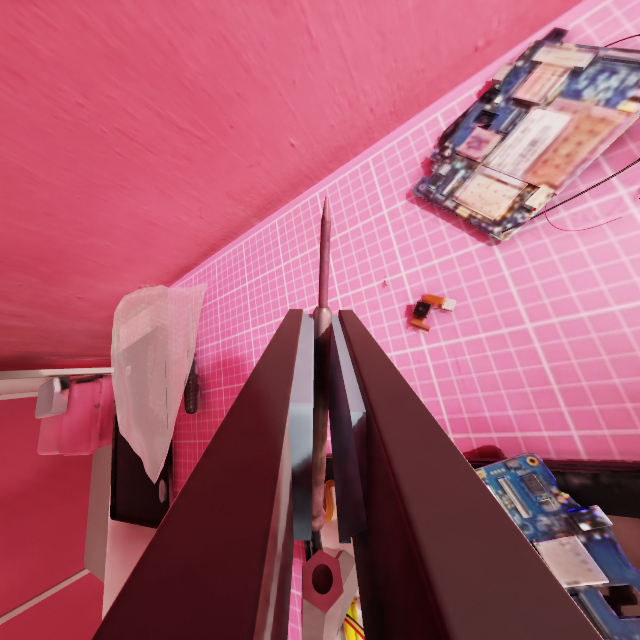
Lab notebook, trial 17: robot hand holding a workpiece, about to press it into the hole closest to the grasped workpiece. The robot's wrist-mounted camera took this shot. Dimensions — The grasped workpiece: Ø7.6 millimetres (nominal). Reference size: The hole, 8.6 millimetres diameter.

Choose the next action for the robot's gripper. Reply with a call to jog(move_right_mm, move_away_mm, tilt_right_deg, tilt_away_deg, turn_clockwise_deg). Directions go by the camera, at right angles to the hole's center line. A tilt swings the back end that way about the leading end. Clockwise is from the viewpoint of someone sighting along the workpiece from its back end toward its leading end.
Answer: jog(4.5, -4.7, 1, -4, 0)

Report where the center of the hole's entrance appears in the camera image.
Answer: (322, 578)

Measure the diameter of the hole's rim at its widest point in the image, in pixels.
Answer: 31

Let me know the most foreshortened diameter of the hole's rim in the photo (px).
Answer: 21

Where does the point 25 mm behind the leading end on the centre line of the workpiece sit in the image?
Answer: (316, 471)

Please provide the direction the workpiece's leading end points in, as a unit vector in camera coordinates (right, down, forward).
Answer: [-0.03, 0.95, 0.30]

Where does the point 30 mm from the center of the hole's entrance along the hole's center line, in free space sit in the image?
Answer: (326, 536)

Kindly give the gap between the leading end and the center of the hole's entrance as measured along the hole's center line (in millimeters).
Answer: 29

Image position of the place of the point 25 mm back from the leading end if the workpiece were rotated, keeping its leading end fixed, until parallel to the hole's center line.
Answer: (317, 476)

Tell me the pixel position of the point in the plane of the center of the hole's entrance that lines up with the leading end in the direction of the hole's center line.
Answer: (312, 560)

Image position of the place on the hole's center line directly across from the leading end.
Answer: (326, 538)
